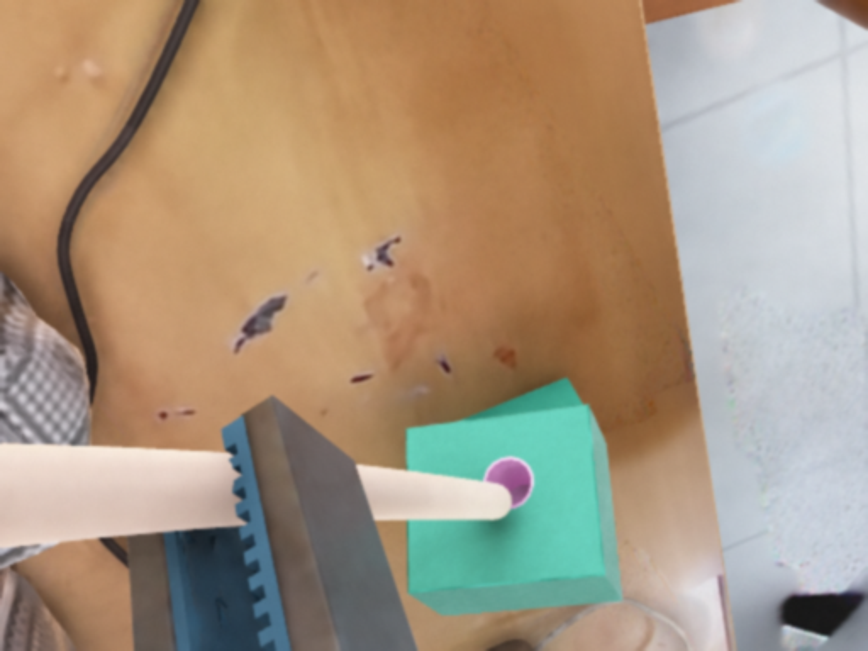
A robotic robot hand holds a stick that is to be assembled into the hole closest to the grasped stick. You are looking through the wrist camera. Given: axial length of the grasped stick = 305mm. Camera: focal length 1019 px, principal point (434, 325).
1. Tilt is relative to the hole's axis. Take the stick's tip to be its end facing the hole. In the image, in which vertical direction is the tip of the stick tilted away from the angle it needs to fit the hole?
Up
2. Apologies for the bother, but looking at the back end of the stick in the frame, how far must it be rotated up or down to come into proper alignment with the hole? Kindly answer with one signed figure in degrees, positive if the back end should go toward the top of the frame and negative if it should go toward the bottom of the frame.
+17°
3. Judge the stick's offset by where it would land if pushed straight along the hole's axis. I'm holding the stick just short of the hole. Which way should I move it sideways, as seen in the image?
Right.
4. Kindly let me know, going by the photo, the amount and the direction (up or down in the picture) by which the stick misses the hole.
Down, 8.9 mm
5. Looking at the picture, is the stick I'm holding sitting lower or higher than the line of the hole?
lower
